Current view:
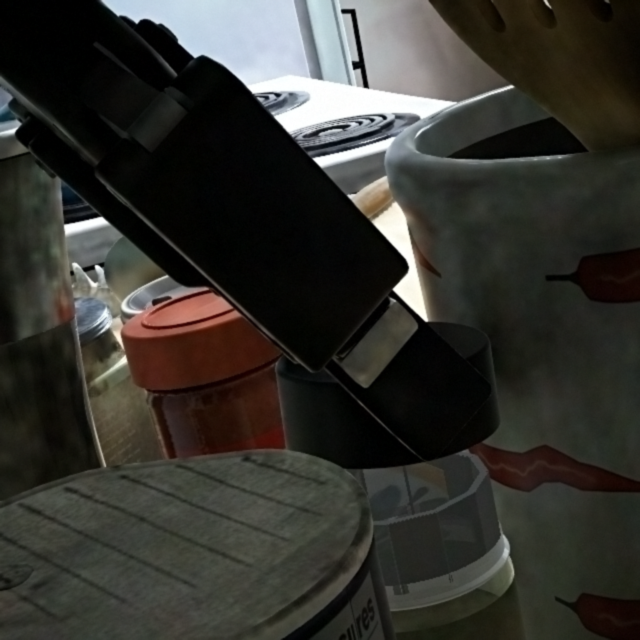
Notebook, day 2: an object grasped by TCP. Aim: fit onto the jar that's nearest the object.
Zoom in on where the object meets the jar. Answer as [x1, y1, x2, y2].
[240, 300, 550, 610]
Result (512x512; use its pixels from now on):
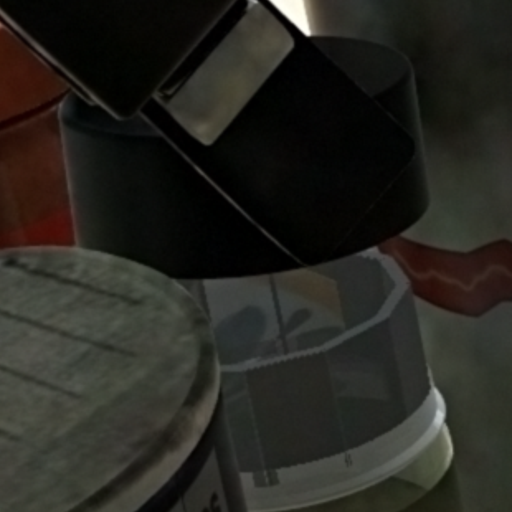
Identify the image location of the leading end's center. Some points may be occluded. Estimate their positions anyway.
[252, 216]
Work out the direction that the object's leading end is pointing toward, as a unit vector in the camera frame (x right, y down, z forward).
[0.15, 0.96, 0.24]
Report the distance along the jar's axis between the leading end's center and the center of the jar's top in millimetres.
12 mm
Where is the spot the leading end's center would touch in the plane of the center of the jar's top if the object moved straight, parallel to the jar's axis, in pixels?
[269, 295]
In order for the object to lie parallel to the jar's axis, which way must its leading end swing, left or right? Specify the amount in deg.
right, 3.8 degrees
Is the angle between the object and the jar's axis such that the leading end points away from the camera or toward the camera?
toward
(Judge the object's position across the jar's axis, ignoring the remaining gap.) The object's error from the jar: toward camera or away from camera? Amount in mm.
Away from camera, 1 mm.
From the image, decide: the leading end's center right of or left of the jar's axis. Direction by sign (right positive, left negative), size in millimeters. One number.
2
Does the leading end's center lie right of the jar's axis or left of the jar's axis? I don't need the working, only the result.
right
